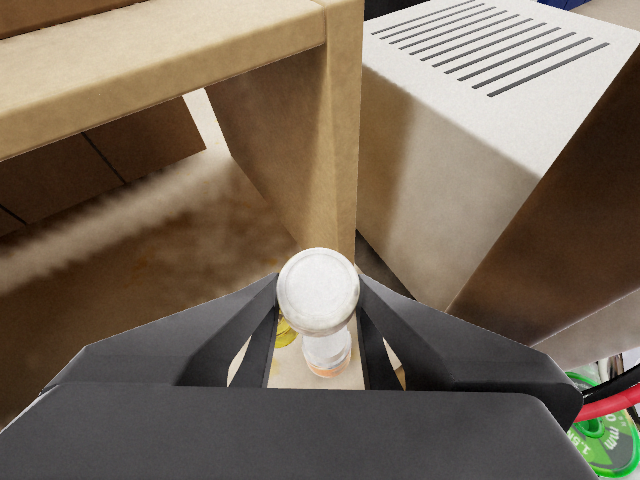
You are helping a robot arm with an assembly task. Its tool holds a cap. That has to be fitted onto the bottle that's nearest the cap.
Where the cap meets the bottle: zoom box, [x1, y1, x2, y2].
[230, 220, 380, 370]
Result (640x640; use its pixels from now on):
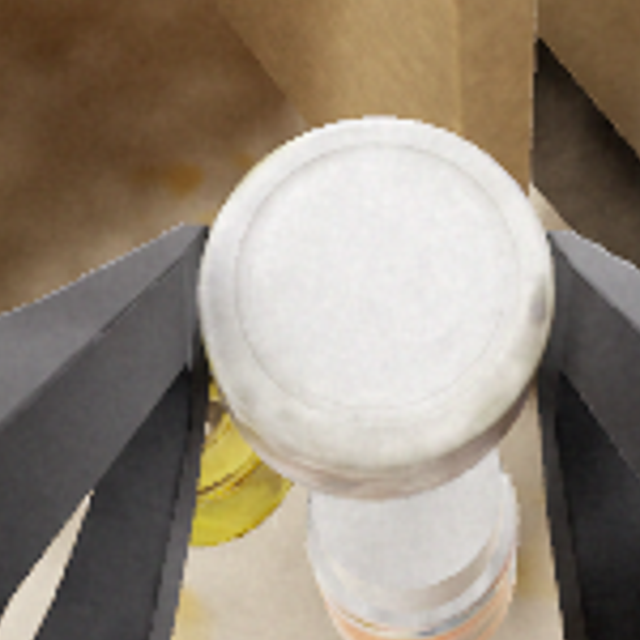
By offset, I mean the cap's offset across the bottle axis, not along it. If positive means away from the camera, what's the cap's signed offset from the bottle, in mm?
+1.1 mm
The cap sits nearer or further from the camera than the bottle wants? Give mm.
Further, 1.1 mm.
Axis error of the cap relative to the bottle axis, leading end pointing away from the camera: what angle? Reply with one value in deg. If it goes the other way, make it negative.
7
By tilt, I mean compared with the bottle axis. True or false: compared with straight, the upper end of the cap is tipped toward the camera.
True
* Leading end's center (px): [375, 327]
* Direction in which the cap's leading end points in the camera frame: [-0.01, 0.49, 0.87]
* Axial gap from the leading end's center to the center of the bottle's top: 44.1 mm
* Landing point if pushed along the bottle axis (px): [404, 476]
